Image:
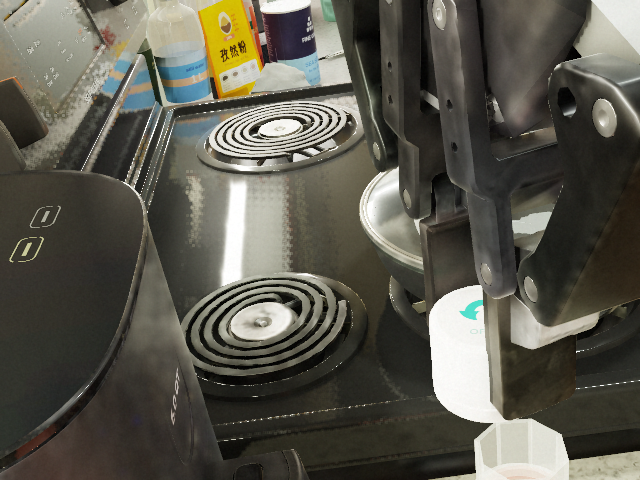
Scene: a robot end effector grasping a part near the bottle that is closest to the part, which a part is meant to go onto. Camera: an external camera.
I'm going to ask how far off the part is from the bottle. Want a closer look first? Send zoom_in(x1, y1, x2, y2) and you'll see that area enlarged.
zoom_in(410, 250, 640, 480)
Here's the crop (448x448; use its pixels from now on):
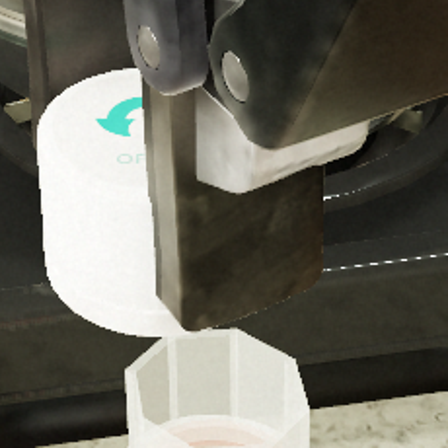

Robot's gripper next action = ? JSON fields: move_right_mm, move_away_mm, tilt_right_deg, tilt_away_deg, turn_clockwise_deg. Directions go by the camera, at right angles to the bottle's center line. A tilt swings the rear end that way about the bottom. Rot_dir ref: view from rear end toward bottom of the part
{"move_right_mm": 7.7, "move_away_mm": -9.8, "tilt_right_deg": 0, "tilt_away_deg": 0, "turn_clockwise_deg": 0}

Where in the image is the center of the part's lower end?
[154, 260]

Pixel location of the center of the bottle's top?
[215, 389]

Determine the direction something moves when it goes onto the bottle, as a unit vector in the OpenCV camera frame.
[0.13, 0.86, 0.49]

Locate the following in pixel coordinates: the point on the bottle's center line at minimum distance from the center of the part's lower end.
[213, 309]

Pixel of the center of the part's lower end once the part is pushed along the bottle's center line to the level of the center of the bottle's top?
[157, 337]
